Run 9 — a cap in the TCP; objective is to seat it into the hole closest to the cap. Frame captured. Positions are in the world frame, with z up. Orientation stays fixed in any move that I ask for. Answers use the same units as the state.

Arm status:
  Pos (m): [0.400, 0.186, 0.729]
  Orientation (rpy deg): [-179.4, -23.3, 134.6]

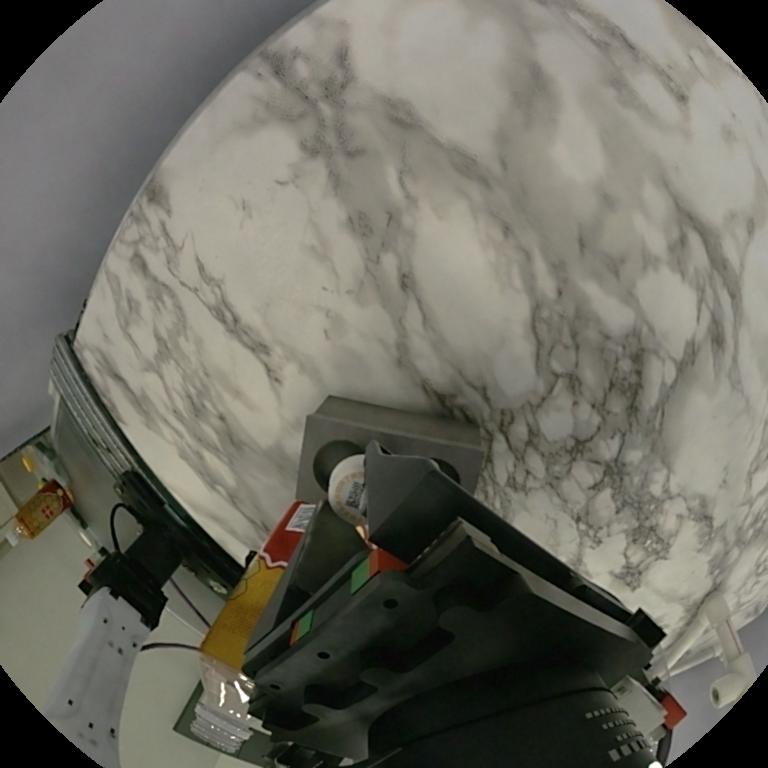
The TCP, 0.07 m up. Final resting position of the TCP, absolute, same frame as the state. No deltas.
[0.400, 0.186, 0.799]
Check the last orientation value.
[-179.4, -23.3, 134.6]
